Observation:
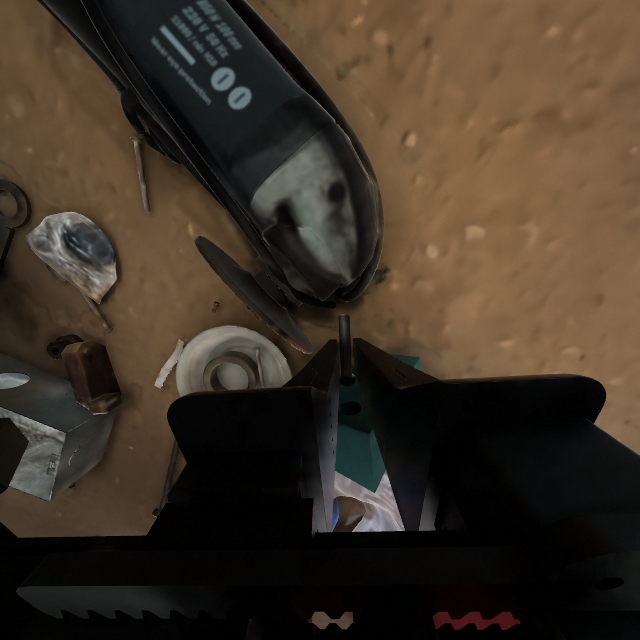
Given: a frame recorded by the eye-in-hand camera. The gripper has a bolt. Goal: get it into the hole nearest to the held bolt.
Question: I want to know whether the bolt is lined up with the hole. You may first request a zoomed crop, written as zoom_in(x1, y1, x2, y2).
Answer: zoom_in(270, 300, 410, 440)
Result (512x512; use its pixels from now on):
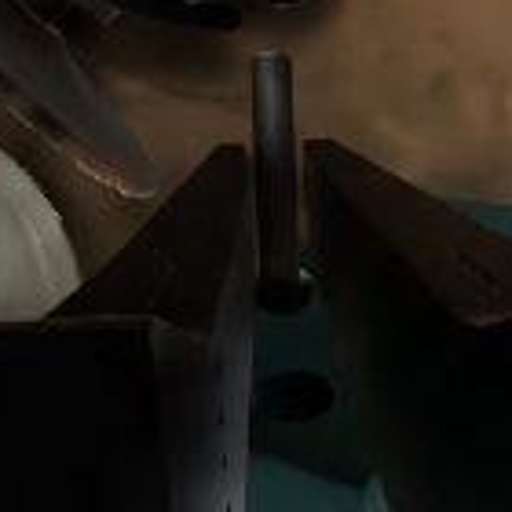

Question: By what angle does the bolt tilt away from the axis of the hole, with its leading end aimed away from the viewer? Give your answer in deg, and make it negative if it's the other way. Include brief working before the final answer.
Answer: If it were straight, the bolt would be seen about 62° from end-on
It's seen about 61° from end-on
Its back end leans 62 - 61 = 1° toward the viewer, so its leading end points away from the viewer
Answer: 1

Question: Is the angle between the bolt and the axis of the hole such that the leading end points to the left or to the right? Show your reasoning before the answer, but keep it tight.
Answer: Leading end at [281, 306]
30 mm back along its center line: [273, 115]
If it were straight, that would be at [259, 116]
The difference has a component of 14.0 px to the right
At about 6.98 px/mm, that's 14.0 / 6.98 = 2.0 mm
Its back end leans asin(2.0 / 30) = 4° that way, so its leading end points to the left
Answer: left

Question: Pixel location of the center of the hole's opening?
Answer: [292, 395]

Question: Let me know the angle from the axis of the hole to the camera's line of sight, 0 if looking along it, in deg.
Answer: 56

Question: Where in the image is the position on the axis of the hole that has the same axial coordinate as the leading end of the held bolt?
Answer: [282, 307]

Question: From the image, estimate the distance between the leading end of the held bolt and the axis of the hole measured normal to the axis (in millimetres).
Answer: 0.4
